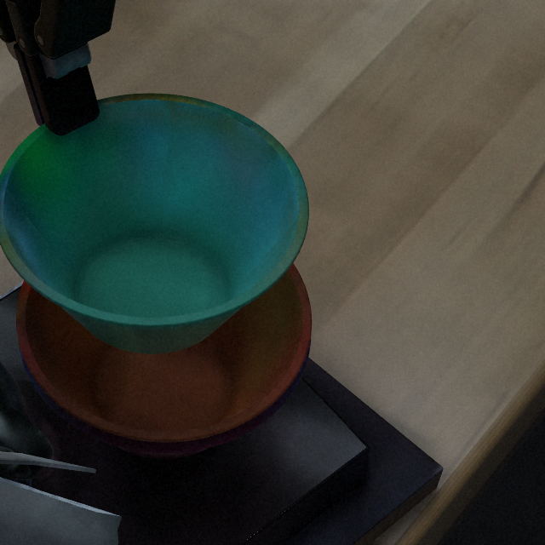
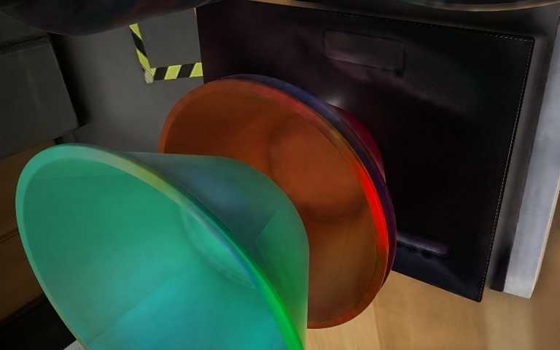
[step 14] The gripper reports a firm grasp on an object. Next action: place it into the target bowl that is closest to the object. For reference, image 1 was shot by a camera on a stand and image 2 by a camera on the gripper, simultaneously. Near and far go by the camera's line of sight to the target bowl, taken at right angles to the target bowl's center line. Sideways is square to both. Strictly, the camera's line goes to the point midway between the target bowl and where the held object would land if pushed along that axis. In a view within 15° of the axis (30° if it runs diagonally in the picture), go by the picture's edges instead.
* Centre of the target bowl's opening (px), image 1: (164,315)
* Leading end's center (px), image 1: (151,295)
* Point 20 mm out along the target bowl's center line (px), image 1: (165,286)
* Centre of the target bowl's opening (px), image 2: (256,214)
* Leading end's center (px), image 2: (242,224)
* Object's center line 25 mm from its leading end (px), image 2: (204,260)
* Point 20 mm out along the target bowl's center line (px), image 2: (228,238)
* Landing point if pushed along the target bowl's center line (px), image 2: (262,208)
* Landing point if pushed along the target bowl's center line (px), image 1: (151,315)
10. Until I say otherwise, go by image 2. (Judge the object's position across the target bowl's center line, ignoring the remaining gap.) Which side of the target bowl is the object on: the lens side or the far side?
the lens side
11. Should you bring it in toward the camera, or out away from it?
Out away from it
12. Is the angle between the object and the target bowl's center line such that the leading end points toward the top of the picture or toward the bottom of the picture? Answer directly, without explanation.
Up
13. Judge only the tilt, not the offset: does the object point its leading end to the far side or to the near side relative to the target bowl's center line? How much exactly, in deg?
1 degree to the far side
